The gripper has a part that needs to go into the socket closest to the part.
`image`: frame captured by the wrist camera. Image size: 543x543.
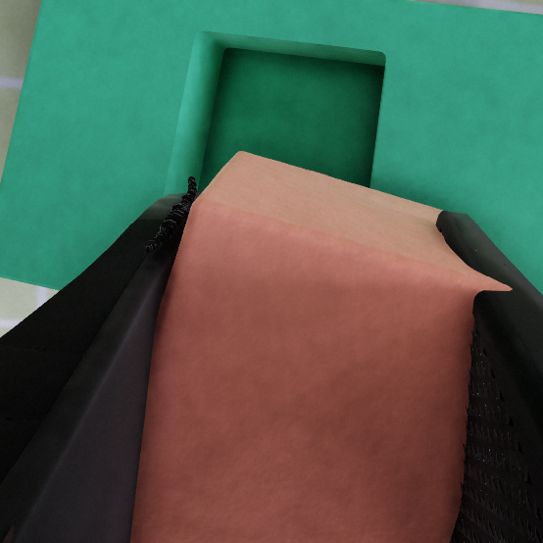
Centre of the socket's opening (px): [271, 141]
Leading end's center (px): [310, 290]
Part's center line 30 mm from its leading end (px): [307, 395]
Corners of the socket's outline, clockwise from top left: [194, 28], [387, 52], [358, 269], [157, 230]
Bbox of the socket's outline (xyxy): [157, 28, 387, 269]
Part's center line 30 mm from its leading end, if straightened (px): [263, 347]
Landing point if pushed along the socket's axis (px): [319, 278]

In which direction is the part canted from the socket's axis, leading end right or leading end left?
Left

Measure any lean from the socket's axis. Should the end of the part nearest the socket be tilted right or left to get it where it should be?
right

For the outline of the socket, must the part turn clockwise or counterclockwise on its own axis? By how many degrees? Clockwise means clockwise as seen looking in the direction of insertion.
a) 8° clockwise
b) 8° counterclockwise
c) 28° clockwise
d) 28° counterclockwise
b

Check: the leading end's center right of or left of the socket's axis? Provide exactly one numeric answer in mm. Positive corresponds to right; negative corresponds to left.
9

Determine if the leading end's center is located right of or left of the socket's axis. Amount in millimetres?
Right, 9 mm

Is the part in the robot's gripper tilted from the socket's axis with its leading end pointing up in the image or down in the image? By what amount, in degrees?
Up, 9°

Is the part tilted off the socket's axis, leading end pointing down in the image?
No

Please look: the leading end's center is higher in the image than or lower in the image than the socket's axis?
Lower

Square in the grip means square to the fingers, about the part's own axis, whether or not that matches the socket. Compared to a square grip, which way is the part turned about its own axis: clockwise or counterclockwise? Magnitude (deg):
Clockwise, 12°
